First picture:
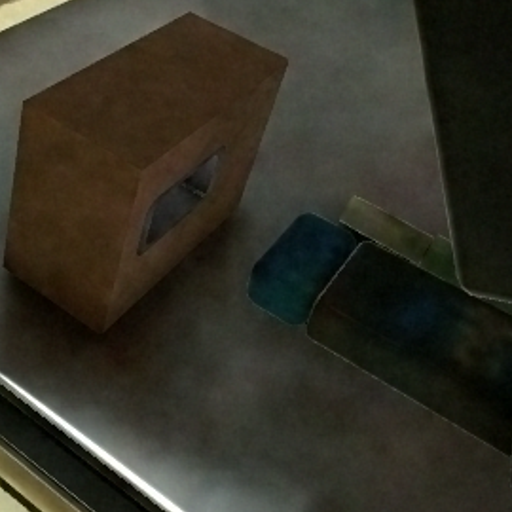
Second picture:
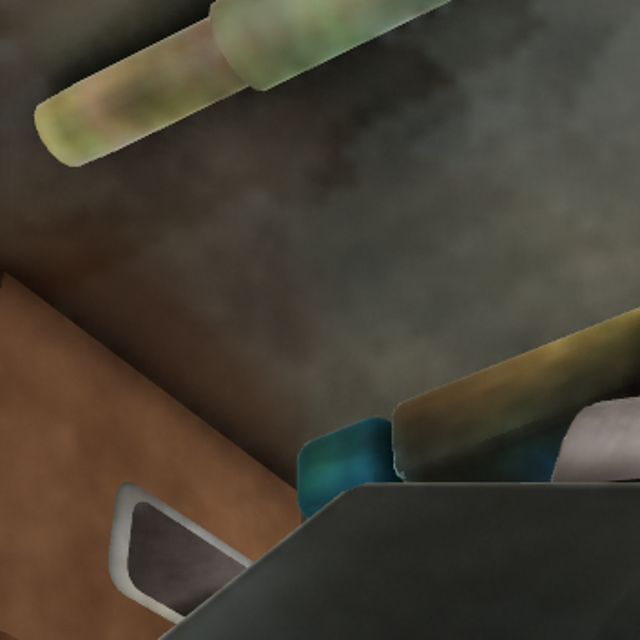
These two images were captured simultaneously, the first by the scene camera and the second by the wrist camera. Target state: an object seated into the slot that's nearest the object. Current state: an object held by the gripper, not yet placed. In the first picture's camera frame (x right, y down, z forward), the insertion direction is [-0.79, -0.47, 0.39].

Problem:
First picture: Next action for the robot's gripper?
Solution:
Turn the object 4 degrees clockwise, as seen from its back end. Then guide it straight in.

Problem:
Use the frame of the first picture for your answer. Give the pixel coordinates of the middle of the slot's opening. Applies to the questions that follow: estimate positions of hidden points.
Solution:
[183, 198]

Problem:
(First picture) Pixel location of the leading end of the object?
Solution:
[272, 250]

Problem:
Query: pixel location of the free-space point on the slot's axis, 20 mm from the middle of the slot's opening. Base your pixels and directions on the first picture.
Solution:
[283, 257]

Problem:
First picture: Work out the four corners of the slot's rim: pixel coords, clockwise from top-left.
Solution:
[156, 203], [219, 151], [206, 195], [143, 249]

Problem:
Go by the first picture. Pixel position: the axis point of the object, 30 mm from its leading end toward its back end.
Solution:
[446, 347]

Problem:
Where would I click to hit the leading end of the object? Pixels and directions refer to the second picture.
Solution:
[342, 515]

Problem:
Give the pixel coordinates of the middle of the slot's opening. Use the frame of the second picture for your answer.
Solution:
[198, 579]

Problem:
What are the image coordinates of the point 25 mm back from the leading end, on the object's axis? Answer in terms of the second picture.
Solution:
[559, 432]

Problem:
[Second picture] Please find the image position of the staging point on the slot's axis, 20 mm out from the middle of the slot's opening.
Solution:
[362, 509]

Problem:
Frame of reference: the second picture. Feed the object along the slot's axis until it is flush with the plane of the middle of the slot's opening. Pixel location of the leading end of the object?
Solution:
[196, 577]

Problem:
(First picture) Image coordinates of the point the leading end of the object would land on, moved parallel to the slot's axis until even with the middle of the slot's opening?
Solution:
[183, 198]
